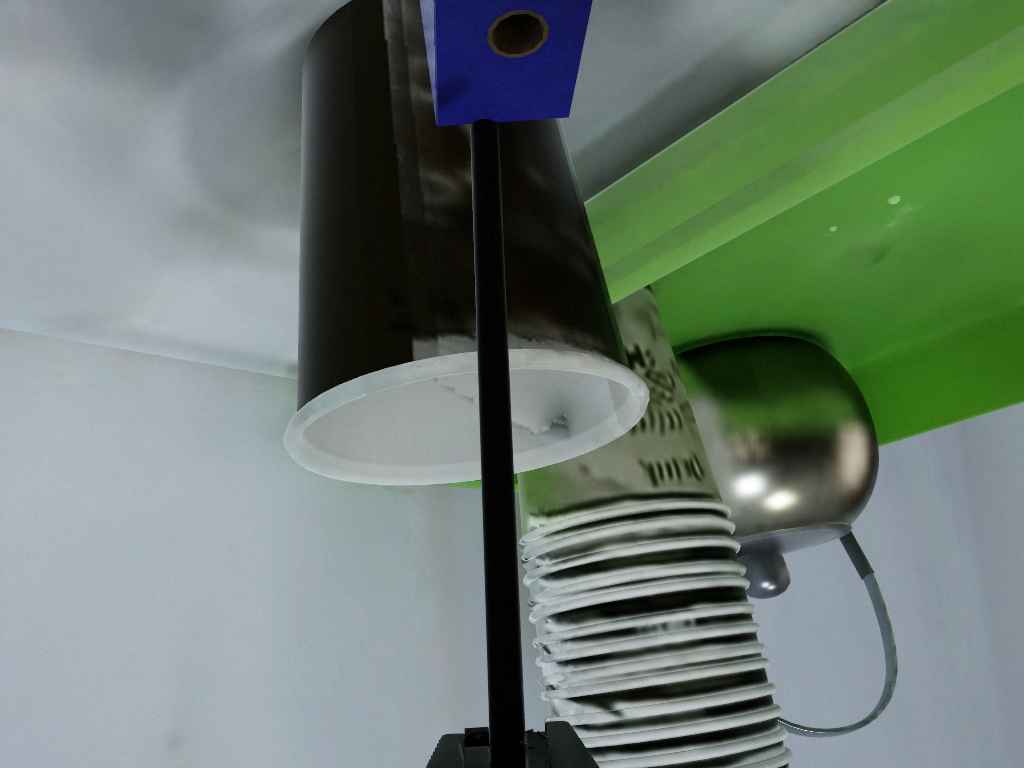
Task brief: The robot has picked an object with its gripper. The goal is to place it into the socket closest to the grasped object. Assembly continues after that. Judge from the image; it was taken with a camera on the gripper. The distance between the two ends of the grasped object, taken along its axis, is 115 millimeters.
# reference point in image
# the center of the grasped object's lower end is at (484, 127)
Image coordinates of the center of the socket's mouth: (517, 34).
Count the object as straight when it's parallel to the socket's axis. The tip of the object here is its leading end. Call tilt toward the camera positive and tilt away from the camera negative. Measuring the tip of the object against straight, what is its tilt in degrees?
+2°
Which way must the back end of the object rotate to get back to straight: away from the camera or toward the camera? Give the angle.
Toward the camera, 2°
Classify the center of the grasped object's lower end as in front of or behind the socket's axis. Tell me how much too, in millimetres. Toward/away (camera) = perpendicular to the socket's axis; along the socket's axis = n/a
6 mm behind
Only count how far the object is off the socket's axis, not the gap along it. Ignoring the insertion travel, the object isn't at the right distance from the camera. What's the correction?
Bring it closer to the camera.
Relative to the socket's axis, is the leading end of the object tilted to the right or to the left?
Right
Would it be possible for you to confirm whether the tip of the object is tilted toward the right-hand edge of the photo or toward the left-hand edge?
It is tilted toward the right-hand edge.
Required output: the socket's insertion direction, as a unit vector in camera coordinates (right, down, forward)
[-0.14, -0.92, 0.36]
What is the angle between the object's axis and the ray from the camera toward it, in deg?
54
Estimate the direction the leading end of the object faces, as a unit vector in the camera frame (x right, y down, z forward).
[-0.04, -0.95, 0.32]
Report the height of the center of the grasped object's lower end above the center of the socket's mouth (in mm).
11
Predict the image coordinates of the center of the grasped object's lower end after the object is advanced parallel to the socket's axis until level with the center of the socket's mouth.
(475, 72)
